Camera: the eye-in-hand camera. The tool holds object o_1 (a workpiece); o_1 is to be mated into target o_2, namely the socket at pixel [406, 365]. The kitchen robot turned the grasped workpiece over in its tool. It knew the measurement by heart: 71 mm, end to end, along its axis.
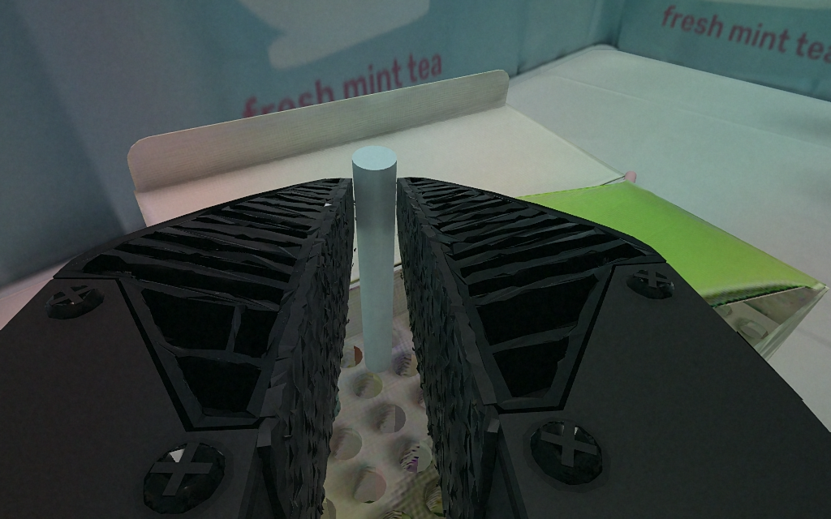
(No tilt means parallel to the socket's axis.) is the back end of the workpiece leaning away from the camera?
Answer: no

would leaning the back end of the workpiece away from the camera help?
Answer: yes

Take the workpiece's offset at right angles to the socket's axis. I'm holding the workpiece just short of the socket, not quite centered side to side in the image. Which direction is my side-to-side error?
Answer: Leftward.

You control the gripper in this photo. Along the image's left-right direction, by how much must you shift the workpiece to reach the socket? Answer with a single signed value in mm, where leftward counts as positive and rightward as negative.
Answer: -9 mm

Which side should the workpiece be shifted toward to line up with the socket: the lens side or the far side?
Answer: the far side

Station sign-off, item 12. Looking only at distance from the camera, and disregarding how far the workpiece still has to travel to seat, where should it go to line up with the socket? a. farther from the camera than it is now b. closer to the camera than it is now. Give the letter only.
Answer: a

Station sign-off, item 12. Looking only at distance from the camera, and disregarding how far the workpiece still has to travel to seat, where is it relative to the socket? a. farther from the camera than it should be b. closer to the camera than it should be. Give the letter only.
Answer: b
